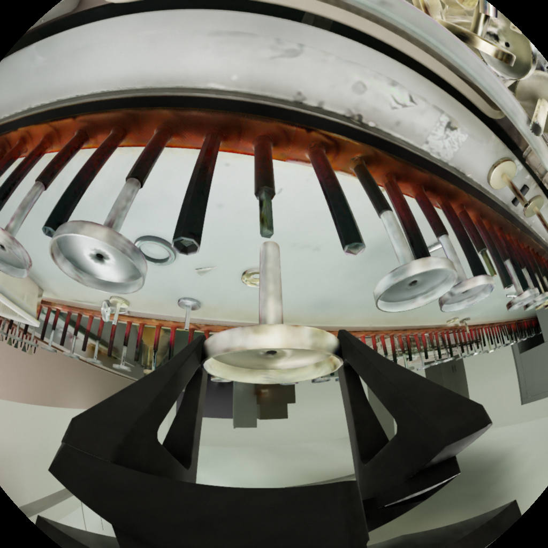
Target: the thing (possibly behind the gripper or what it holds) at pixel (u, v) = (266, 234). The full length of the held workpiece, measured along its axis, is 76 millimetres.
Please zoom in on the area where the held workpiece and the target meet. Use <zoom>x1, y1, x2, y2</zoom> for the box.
<zoom>210, 200, 310, 300</zoom>
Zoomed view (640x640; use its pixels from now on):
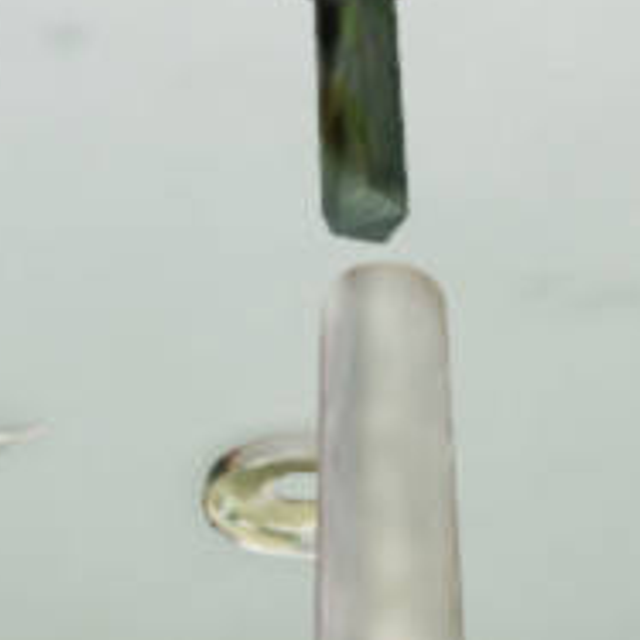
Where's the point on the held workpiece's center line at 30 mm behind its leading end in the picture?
[387, 561]
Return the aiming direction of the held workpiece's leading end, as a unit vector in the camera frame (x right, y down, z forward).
[-0.02, -0.80, 0.60]
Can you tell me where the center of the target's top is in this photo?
[365, 221]
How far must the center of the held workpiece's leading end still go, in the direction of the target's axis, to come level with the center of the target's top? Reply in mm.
10.2 mm
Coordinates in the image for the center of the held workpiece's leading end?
[383, 306]
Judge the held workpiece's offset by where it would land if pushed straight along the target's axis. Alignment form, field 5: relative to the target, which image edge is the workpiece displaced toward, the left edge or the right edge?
Right edge
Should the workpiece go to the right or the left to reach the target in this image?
The left
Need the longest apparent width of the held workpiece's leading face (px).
126 px
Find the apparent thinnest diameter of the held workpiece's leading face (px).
86 px
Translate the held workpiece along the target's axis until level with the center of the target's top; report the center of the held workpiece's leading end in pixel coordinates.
[381, 226]
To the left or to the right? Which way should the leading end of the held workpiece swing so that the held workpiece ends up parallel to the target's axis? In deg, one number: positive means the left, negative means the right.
0
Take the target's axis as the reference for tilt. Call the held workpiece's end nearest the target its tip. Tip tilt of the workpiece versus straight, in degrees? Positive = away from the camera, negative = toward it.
+6°
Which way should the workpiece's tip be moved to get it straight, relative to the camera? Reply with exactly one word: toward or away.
toward
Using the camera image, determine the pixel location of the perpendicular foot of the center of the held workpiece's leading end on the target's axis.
[366, 301]
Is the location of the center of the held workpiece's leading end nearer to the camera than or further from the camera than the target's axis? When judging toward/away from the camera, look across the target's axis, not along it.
Further
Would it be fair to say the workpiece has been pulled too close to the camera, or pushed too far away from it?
pushed
